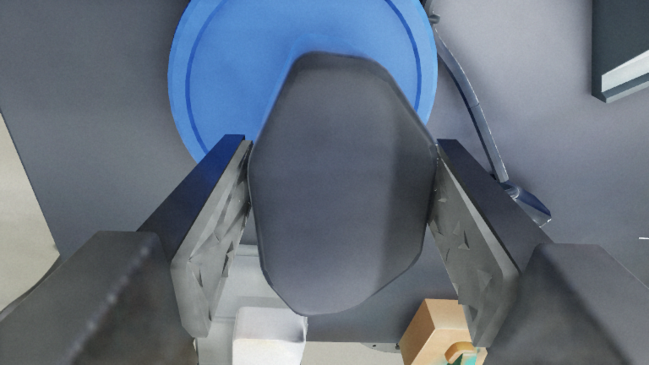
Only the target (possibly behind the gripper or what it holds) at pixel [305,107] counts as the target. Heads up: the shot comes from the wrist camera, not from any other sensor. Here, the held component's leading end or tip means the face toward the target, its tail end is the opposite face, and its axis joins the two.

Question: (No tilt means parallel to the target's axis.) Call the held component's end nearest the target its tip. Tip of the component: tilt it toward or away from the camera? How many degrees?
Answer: Toward, 9.7°
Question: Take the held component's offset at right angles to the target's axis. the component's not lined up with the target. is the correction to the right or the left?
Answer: to the left
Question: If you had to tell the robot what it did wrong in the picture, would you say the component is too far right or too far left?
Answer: I'd say it's too far right.
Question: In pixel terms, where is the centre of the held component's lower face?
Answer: [328, 141]
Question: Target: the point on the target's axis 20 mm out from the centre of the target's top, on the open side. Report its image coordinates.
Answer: [307, 134]
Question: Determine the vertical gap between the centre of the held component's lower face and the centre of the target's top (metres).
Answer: 0.026 m
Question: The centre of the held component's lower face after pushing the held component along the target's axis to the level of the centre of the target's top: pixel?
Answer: [322, 105]
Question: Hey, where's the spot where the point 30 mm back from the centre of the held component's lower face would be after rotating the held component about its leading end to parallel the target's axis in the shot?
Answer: [340, 207]
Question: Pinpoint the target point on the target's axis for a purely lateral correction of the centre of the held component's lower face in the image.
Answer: [308, 143]
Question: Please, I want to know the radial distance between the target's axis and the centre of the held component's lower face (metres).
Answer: 0.006 m
